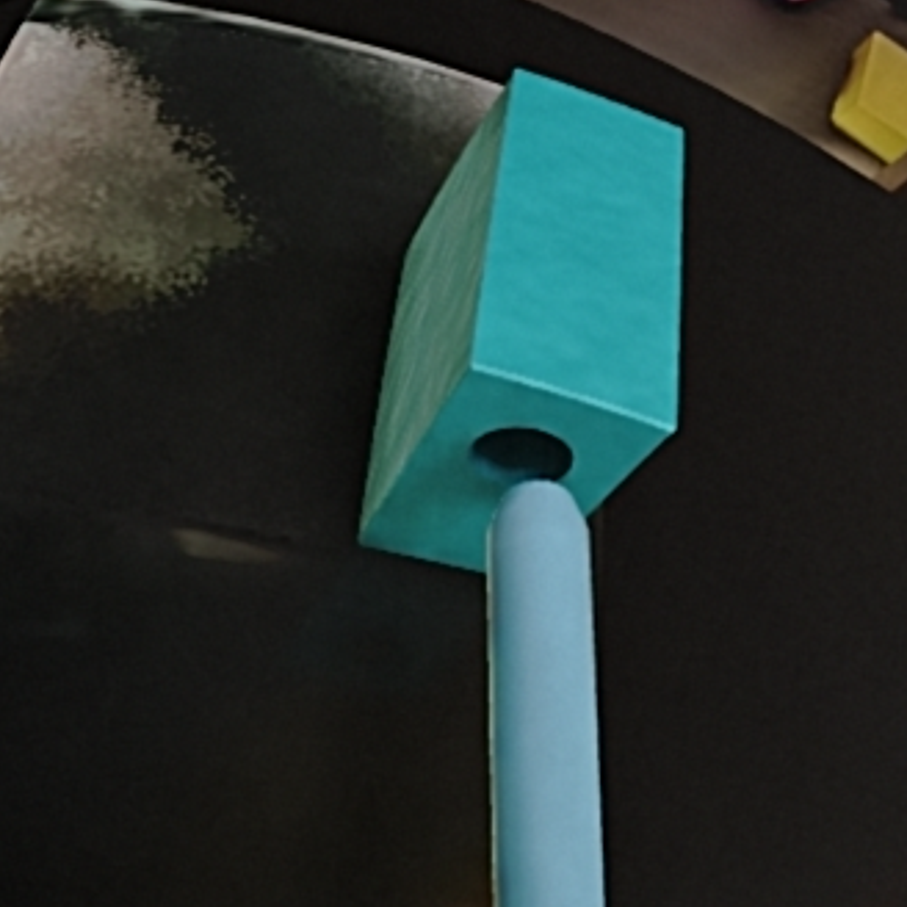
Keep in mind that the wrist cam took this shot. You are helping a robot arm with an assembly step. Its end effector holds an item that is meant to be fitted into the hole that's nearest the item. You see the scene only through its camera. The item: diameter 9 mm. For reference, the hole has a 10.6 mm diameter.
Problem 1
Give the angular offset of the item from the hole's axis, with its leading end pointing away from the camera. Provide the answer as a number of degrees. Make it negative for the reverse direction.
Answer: 6
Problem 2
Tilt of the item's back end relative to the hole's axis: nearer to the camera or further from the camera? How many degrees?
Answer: 6 deg nearer
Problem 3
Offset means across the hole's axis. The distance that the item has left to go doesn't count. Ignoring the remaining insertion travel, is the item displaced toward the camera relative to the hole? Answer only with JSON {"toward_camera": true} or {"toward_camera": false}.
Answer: {"toward_camera": true}
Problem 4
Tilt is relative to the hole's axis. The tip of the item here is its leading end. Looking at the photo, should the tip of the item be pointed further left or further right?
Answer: It should be pointed further right.
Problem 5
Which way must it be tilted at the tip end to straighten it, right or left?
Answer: right
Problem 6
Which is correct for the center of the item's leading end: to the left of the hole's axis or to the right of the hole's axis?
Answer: right
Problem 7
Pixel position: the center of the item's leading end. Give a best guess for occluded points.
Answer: [536, 504]
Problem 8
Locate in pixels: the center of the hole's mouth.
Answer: [520, 457]
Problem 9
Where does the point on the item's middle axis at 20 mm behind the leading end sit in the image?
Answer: [541, 675]
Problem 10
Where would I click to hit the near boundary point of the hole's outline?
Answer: [523, 427]
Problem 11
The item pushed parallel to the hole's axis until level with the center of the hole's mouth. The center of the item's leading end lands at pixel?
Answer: [543, 426]
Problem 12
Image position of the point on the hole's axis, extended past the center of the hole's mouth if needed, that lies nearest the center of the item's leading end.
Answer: [513, 534]
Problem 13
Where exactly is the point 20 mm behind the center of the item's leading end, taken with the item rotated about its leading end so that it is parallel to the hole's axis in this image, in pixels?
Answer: [522, 686]
